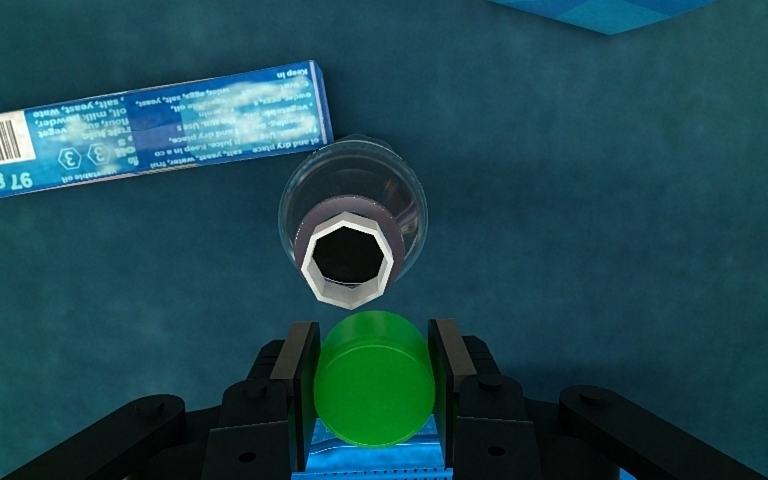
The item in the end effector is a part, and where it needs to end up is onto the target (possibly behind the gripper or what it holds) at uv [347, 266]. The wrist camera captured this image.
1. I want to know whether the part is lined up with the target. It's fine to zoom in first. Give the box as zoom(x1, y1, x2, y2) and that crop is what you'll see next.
zoom(130, 80, 530, 480)
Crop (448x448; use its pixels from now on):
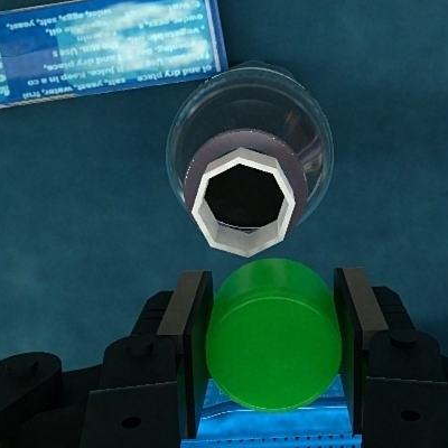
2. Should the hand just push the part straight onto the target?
No. Swing the part's tail end 2° closer to the camera, pivoting on its leading end. Shift the part 8.3 mm left and 26.6 mm closer to the camera. Then push it straight on.
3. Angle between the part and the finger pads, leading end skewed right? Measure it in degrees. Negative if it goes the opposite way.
0
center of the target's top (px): (243, 208)
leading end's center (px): (274, 316)
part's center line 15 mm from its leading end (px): (273, 345)
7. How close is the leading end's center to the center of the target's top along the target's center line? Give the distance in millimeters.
Hard to tell when looking along the axis: roughly 0 to 9 mm. A side view would help.
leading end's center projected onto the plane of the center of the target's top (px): (274, 311)
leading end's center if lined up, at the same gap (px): (242, 211)
